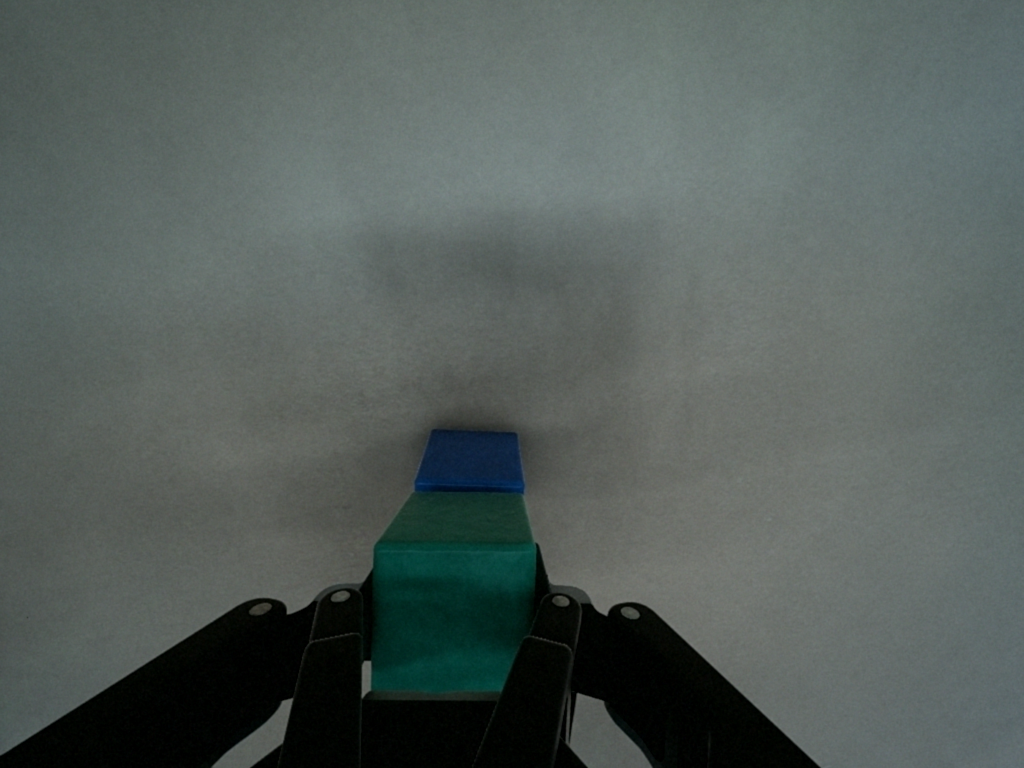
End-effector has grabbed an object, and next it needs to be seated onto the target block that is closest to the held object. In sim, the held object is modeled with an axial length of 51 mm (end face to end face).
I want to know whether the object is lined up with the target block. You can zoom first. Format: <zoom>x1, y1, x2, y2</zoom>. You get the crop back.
<zoom>300, 420, 600, 720</zoom>
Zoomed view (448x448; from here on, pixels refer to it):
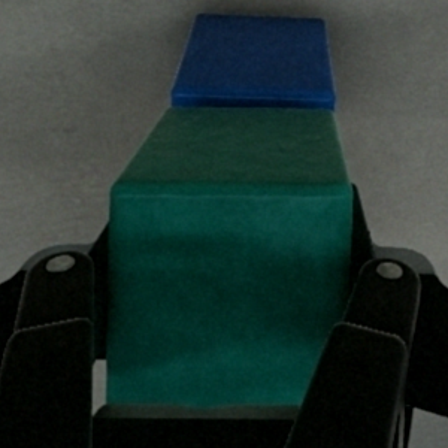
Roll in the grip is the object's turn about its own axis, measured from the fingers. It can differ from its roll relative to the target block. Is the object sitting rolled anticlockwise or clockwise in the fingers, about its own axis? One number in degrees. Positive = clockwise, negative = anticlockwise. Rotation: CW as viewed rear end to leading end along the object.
-1
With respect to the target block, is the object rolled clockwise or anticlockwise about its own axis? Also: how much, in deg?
anticlockwise, 2 degrees
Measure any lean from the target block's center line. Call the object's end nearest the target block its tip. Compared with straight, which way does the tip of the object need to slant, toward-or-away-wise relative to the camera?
Toward the camera
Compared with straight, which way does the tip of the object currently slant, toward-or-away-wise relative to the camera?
Away from the camera
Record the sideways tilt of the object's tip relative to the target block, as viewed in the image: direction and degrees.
Right, 2°
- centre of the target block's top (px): (251, 158)
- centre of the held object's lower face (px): (248, 189)
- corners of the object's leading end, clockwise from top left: (165, 105), (333, 107), (328, 271), (162, 271)
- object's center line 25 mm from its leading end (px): (240, 236)
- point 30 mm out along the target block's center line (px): (244, 240)
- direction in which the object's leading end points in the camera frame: [-0.05, -0.03, 1.00]
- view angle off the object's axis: 26 degrees
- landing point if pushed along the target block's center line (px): (250, 158)
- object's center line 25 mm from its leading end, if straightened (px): (241, 266)
